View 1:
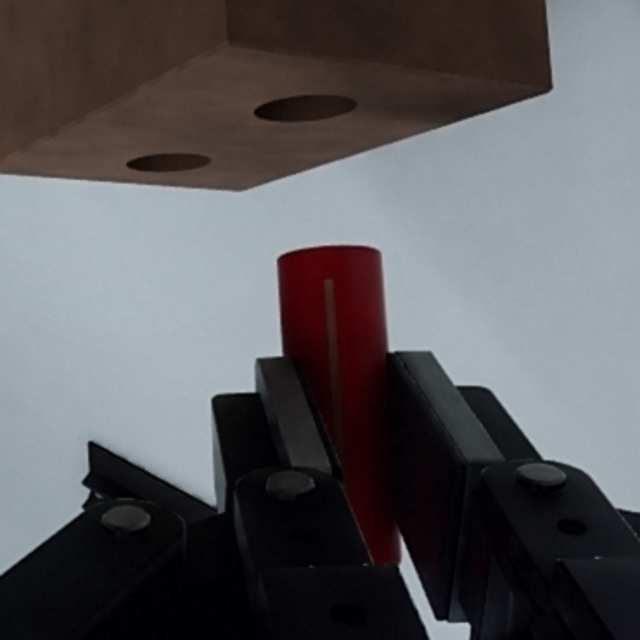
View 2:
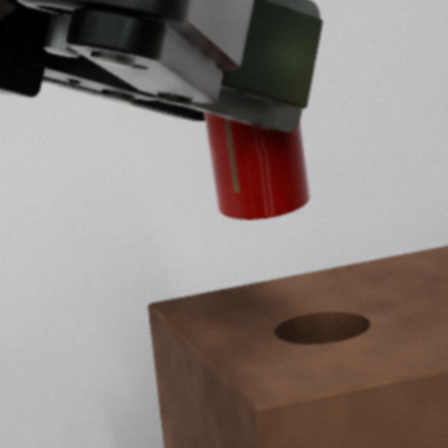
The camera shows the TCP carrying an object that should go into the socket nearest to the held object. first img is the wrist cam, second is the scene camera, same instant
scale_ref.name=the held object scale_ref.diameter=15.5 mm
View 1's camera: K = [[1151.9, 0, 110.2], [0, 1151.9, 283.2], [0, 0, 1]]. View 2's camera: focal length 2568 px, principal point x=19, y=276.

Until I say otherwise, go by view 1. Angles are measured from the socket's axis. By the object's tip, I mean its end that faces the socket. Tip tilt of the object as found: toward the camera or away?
As found, the tip is tilted 3.5° away from the camera.
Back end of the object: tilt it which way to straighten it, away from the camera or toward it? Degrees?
Away from the camera, 3.5°
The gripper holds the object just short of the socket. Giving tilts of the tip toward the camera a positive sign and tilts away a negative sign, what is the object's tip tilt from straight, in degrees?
-3.5°
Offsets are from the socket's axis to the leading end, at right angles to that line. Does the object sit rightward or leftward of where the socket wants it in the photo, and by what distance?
Rightward, 2 mm
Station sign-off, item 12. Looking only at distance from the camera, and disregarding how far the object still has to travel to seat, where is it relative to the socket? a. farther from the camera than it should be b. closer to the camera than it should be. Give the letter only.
b
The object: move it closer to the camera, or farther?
Farther
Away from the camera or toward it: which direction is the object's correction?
Away from the camera.
